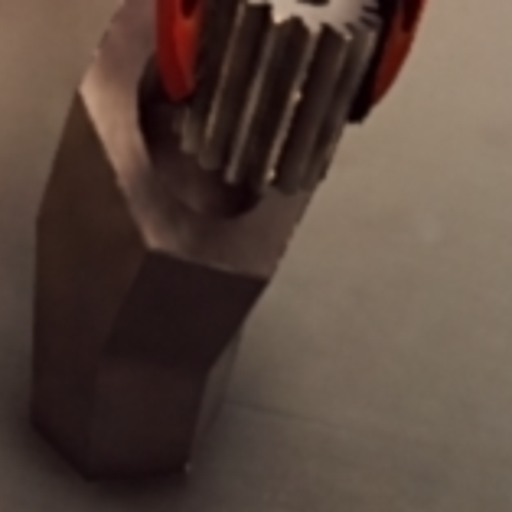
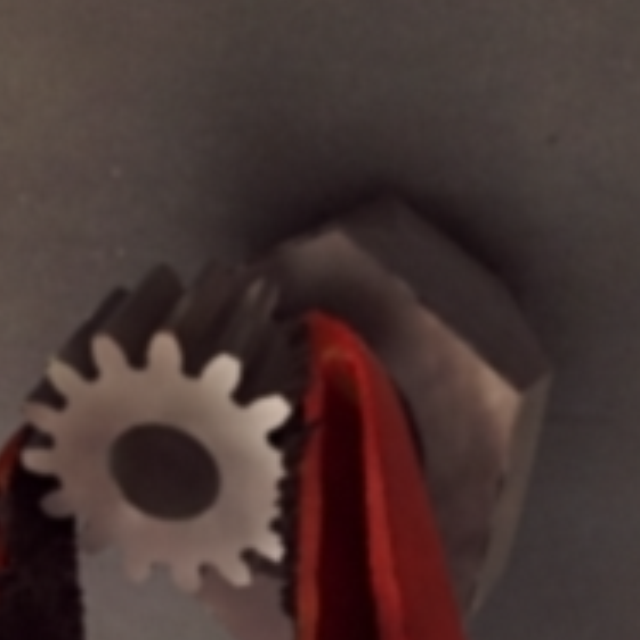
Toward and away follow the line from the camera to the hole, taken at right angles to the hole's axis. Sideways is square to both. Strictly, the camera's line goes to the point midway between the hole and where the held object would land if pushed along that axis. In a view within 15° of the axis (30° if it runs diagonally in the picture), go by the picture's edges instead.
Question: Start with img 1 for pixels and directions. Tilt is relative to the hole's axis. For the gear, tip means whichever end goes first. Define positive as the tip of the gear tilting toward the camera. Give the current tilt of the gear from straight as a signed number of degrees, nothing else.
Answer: 19.0

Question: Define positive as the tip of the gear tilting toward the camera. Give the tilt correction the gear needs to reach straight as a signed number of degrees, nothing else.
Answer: -19.0

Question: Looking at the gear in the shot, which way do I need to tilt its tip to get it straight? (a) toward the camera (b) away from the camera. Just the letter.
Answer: b

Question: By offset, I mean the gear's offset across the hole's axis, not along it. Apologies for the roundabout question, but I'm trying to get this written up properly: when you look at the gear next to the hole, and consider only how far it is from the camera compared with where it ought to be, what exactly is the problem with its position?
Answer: It's too close to the camera

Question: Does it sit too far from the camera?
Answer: No.

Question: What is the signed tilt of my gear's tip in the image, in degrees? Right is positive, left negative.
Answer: 16.4°

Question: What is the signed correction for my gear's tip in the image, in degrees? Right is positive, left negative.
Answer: -16.4°

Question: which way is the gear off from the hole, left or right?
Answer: right

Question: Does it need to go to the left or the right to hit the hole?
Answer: left

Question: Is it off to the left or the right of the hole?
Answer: right
